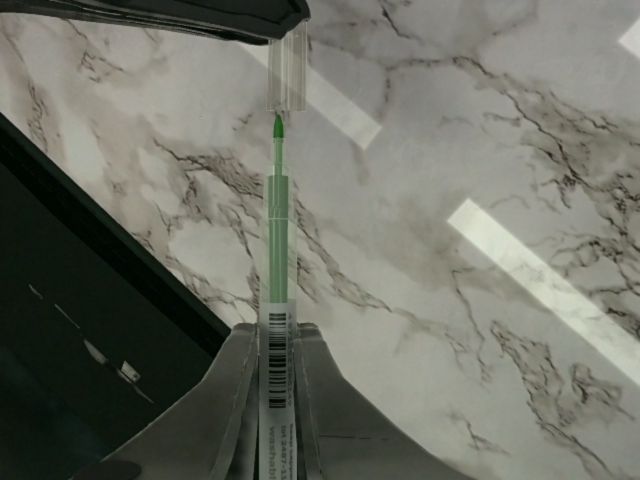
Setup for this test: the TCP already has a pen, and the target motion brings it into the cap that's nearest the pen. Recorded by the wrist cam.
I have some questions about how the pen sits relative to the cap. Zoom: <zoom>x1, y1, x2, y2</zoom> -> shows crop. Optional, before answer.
<zoom>220, 80, 340, 200</zoom>
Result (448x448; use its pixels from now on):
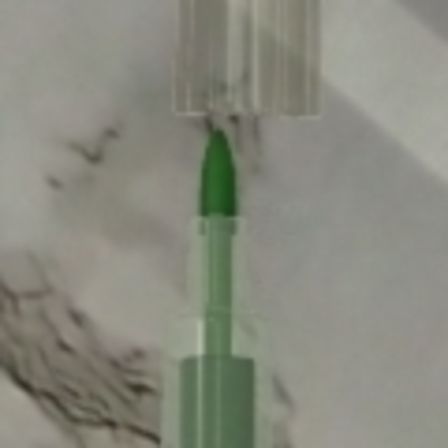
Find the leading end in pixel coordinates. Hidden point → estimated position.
[218, 128]
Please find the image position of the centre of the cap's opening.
[247, 114]
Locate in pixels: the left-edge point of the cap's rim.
[187, 112]
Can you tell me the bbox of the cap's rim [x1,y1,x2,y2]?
[187, 112, 307, 116]
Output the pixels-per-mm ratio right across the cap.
14.1
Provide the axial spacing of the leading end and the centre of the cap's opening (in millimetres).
1.0 mm
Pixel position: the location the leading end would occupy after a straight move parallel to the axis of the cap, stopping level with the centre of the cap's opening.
[218, 113]
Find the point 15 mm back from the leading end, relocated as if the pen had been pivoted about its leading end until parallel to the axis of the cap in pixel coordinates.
[215, 345]
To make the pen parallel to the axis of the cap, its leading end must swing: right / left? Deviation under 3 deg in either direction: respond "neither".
neither
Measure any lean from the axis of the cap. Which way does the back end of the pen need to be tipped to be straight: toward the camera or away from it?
The back end needs to be tipped away from the camera.
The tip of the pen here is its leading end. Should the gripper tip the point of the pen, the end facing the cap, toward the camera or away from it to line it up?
Toward the camera
